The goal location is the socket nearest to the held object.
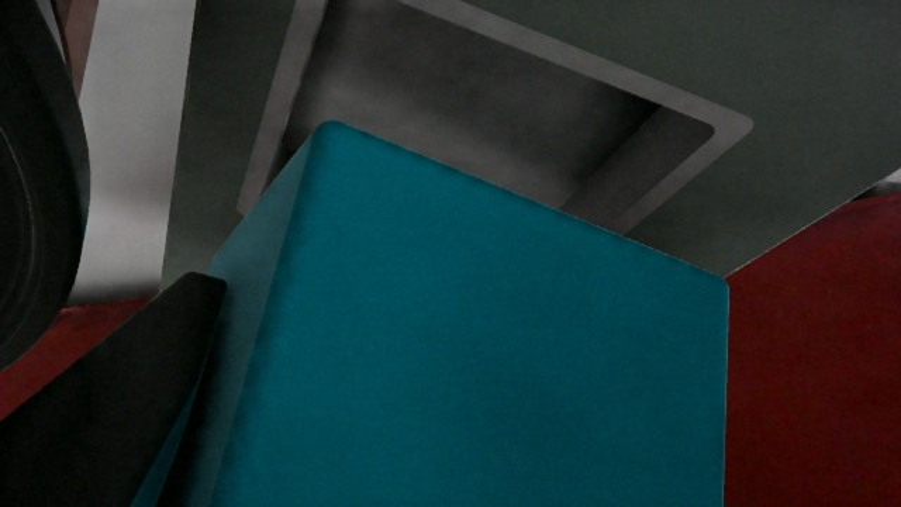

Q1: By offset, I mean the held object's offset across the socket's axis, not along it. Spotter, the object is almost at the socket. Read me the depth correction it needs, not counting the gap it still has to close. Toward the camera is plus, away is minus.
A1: -3.1 mm
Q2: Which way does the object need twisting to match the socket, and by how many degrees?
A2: Counterclockwise, 8°
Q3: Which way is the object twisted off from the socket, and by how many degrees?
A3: Clockwise, 8°
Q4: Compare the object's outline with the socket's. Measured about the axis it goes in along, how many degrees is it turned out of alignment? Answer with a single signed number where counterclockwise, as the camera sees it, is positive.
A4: -8 degrees
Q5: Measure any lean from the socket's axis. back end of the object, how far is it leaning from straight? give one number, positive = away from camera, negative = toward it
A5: +11°
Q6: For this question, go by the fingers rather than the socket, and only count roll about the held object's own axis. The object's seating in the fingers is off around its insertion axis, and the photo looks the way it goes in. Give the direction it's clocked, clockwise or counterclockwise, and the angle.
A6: clockwise, 7°
